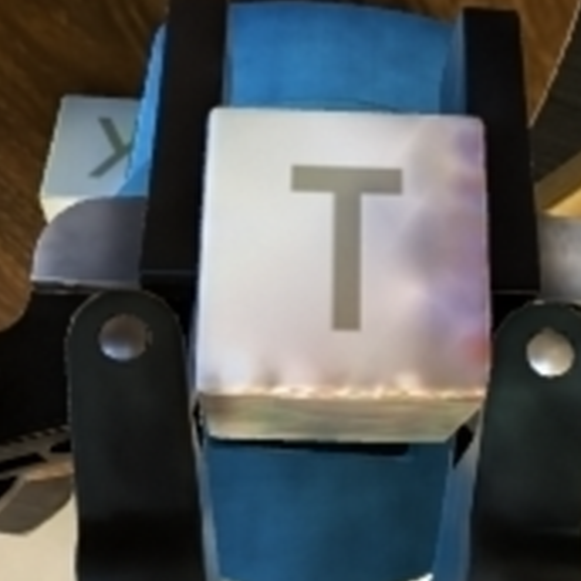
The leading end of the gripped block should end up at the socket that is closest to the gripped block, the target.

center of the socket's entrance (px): (319, 345)
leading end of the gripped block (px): (329, 320)
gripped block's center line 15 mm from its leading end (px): (335, 288)
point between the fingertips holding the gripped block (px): (343, 37)
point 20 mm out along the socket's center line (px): (324, 338)
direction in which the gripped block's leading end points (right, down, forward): [-0.08, 0.41, 0.91]
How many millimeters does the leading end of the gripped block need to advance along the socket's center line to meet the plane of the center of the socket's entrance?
Hard to tell when looking along the axis: probably 16 to 33 mm. A side view would settle it.
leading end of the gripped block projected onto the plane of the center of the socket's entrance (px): (323, 330)
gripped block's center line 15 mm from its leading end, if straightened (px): (334, 311)
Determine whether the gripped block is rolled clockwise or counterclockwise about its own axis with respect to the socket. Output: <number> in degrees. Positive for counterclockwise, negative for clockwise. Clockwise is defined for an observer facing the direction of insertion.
3
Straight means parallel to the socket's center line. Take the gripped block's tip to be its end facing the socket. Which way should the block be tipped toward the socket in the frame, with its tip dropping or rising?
rising
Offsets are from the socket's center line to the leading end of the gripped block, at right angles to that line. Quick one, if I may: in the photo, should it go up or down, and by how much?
Down, 2.2 mm
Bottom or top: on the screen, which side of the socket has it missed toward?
top
